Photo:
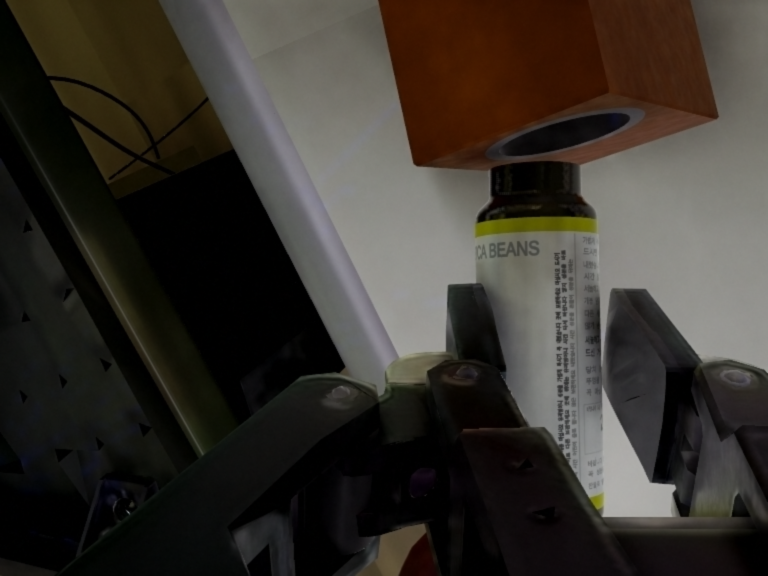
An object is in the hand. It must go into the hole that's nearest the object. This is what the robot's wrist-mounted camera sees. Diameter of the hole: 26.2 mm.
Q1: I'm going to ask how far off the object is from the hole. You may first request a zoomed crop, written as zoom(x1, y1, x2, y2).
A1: zoom(348, 70, 768, 490)
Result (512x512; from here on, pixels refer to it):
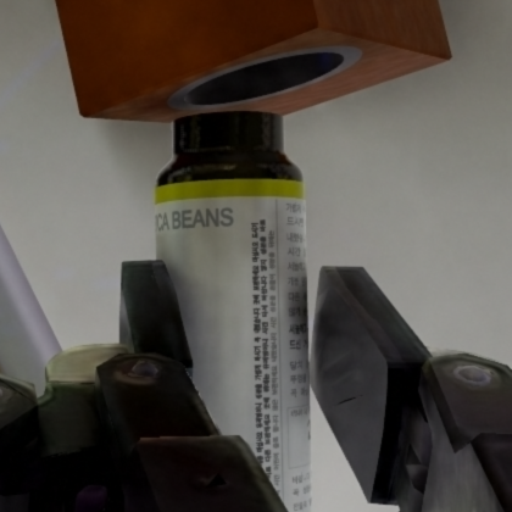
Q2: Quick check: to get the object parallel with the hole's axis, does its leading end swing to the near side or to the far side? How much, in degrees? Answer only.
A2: Far side, 0.1°
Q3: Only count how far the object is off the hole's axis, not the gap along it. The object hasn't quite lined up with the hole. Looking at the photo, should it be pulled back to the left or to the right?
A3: It should be pulled back to the right.
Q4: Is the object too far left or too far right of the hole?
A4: left
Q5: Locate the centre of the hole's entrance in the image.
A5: (262, 80)
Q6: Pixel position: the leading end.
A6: (227, 121)
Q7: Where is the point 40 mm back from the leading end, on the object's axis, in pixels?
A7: (232, 365)
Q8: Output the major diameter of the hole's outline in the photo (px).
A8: 165 px
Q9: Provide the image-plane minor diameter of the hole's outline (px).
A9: 32 px
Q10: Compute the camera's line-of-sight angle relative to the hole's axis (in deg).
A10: 78.4°
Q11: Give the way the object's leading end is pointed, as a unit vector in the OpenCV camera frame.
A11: [-0.02, -1.00, 0.03]
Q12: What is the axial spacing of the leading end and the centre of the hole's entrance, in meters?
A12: 0.0052 m
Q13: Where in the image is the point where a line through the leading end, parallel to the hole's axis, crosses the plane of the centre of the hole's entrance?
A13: (220, 90)
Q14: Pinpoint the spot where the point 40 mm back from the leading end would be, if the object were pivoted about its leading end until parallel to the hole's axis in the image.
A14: (281, 360)
